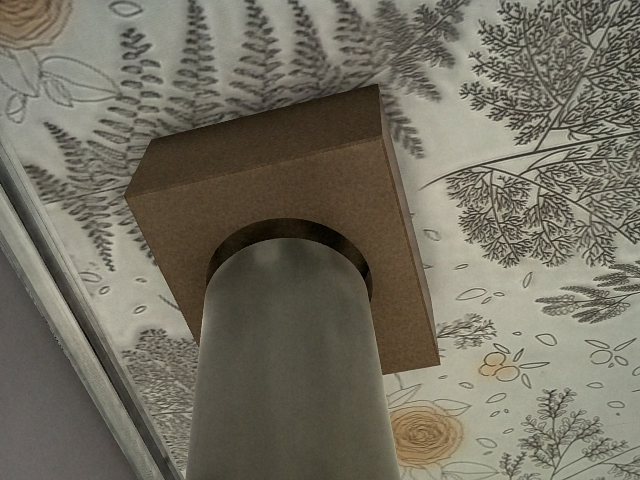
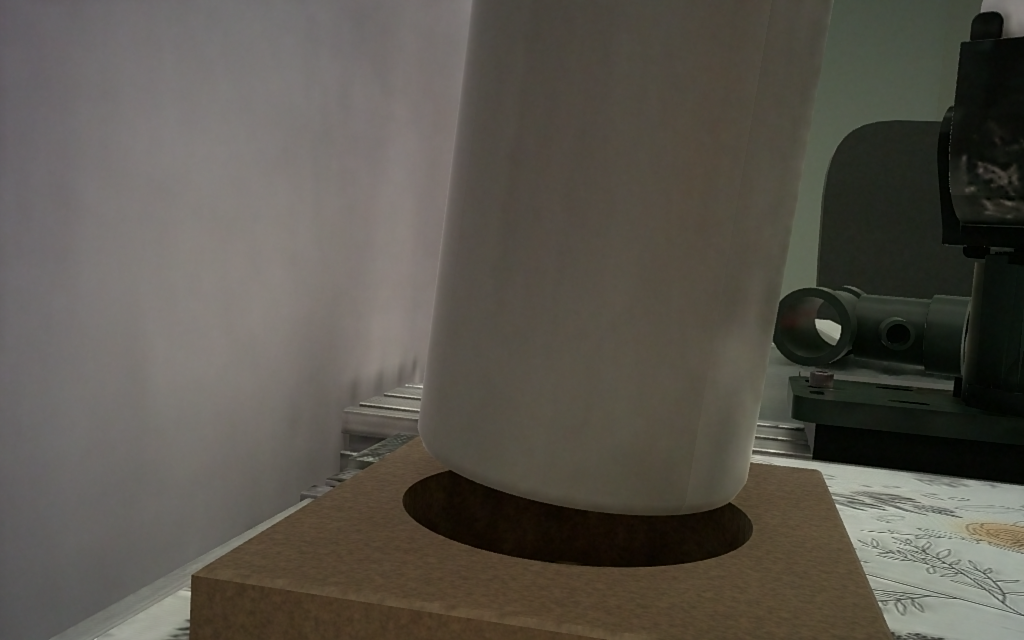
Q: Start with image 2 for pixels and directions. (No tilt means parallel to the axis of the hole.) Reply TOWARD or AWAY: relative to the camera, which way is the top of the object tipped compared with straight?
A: TOWARD

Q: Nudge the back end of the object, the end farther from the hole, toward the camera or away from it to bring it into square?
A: Away from it

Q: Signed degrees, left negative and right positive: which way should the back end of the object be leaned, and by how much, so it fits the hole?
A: -5°

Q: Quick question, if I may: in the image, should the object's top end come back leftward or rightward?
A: It should come back 5° leftward.
